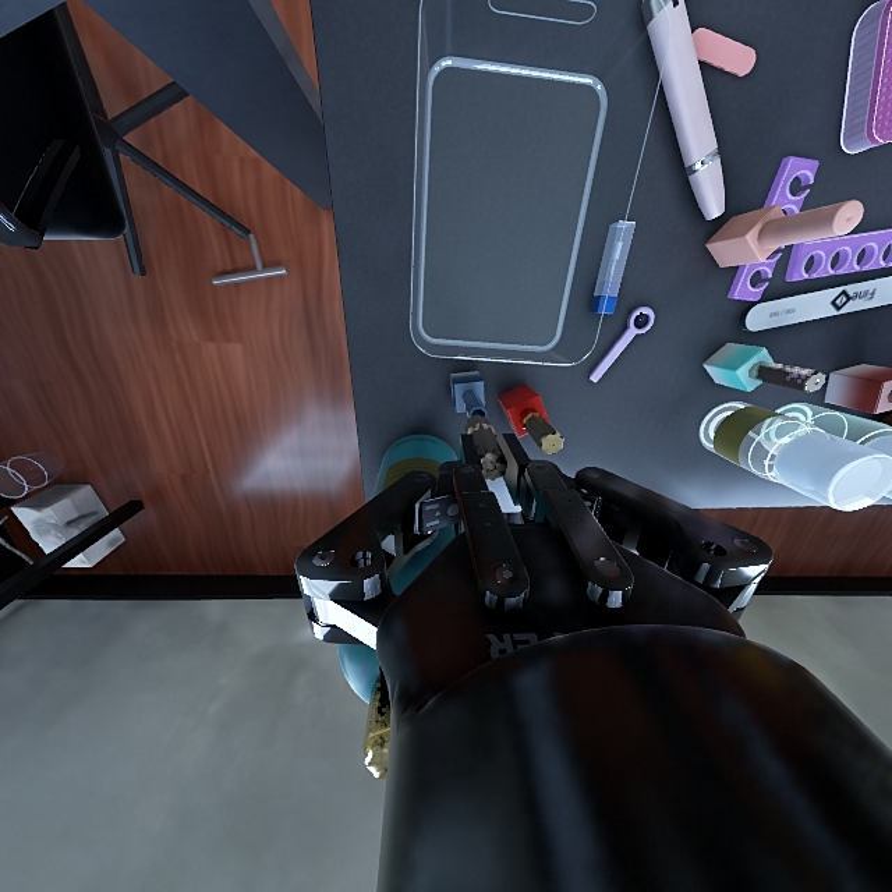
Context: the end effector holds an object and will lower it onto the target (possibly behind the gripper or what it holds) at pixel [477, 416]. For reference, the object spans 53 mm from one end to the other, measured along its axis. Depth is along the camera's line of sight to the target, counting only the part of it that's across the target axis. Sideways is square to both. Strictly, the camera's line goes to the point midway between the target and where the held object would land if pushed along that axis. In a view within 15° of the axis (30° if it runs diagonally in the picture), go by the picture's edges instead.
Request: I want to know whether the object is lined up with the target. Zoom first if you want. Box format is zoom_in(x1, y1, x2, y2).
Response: zoom_in(390, 370, 530, 510)
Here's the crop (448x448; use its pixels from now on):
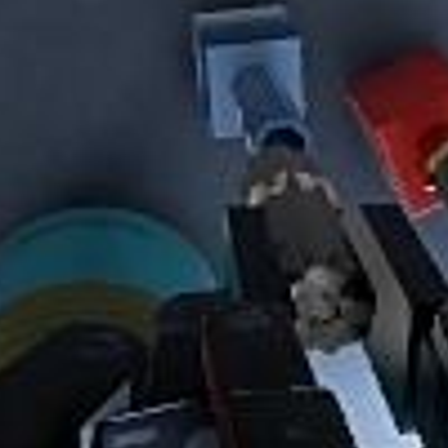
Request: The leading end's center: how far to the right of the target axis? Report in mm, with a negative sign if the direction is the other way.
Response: -3.0
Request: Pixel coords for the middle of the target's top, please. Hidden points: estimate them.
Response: (281, 148)
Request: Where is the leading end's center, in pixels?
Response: (280, 184)
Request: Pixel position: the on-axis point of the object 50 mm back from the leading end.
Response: (323, 302)
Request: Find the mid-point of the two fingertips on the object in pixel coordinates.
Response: (308, 258)
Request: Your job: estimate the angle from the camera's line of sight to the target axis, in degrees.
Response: 20°
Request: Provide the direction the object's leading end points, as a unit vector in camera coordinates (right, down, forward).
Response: [-0.05, -0.42, 0.90]
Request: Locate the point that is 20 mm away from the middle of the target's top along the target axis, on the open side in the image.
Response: (295, 181)
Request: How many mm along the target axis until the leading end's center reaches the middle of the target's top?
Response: Unclear from this far: probably 0 to 19 mm. A closer look would help.
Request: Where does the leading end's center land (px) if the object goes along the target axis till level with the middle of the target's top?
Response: (270, 159)
